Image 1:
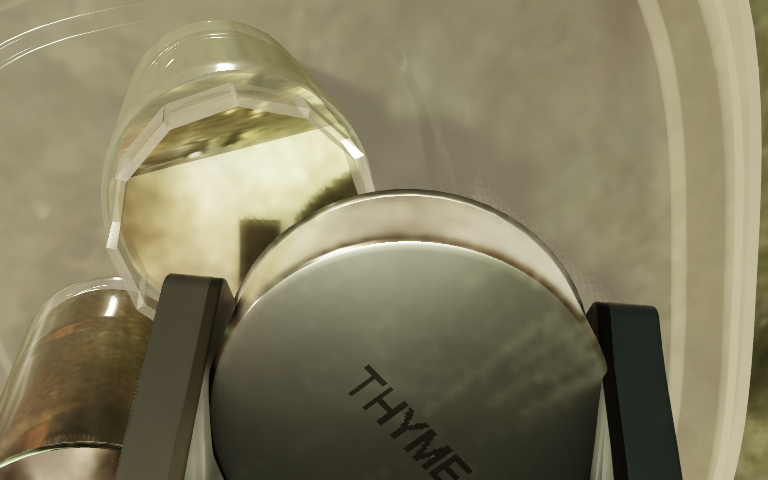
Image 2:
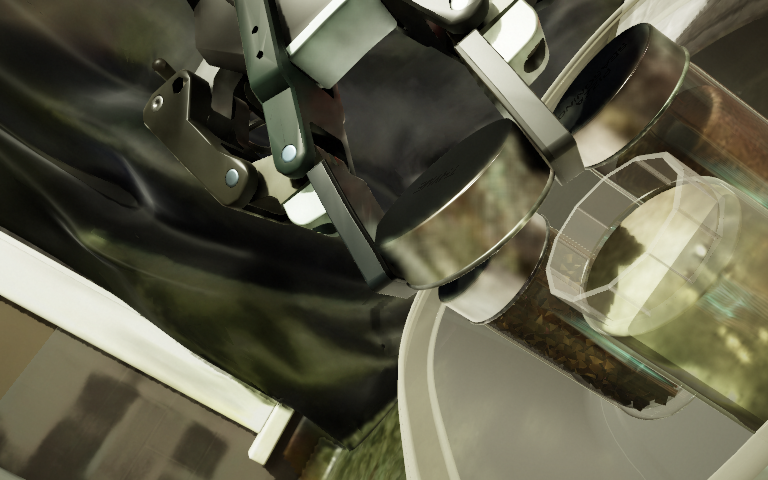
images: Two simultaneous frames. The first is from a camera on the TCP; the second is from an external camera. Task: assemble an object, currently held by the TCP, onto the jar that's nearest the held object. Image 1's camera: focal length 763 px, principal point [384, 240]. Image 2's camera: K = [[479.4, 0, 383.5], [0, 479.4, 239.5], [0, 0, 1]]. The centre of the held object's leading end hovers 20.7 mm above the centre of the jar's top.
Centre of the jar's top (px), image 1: [250, 232]
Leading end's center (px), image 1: [406, 360]
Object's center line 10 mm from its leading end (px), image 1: [407, 405]
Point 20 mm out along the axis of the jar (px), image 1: [264, 293]
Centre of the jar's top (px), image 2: [605, 226]
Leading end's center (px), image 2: [475, 223]
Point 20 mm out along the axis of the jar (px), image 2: [532, 176]
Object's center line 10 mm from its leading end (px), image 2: [448, 193]
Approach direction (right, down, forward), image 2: [0.84, 0.52, 0.14]
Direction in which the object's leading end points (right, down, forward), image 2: [0.68, 0.70, 0.22]
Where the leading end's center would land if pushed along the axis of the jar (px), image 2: [543, 267]
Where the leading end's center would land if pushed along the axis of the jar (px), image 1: [369, 290]
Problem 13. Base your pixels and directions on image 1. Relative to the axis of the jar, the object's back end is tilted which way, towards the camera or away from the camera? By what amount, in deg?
Towards, 6°
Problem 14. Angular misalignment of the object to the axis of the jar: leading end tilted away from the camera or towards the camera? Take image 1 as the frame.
Away
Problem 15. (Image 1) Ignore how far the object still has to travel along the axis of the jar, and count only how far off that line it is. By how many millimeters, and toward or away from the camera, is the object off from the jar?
15.4 mm away from the camera.
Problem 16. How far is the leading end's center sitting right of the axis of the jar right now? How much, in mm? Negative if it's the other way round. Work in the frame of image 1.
12.6
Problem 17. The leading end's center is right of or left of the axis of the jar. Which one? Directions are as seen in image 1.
Right
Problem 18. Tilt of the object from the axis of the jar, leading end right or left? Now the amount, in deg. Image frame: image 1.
Right, 14°
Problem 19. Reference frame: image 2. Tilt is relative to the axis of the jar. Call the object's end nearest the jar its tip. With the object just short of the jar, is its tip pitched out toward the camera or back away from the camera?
Back away from the camera
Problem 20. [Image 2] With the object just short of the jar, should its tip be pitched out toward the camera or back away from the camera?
Out toward the camera
